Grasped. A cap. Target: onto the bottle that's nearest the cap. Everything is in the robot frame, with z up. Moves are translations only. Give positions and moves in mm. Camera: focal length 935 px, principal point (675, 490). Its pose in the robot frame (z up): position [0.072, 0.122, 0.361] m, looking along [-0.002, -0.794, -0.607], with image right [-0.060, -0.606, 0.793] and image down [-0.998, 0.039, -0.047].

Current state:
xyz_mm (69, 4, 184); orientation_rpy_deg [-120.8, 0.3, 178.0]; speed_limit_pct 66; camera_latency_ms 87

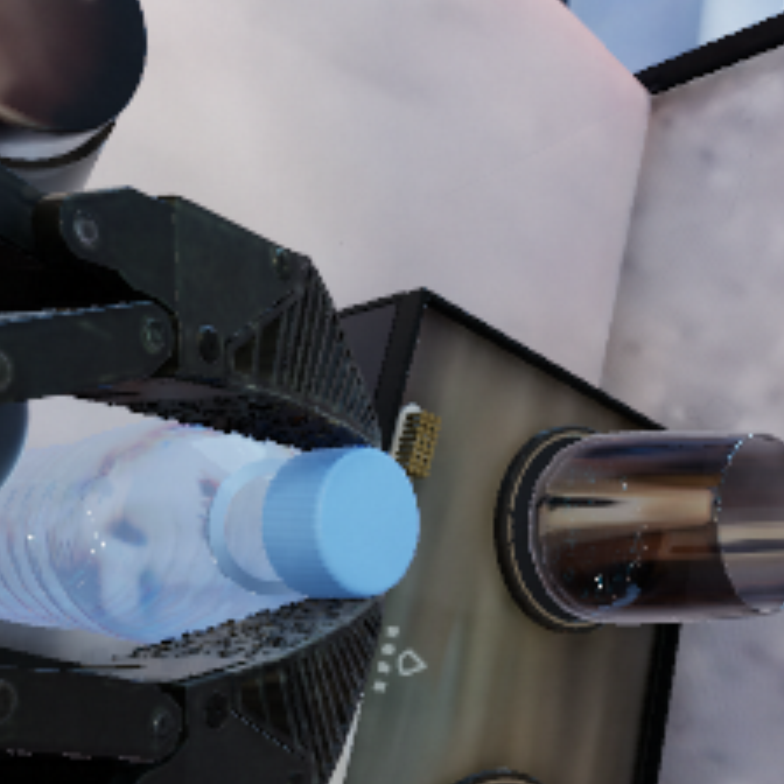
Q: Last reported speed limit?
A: 66%
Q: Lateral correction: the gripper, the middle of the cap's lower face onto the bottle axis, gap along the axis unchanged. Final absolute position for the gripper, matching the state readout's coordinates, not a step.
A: (68, -5, 184)
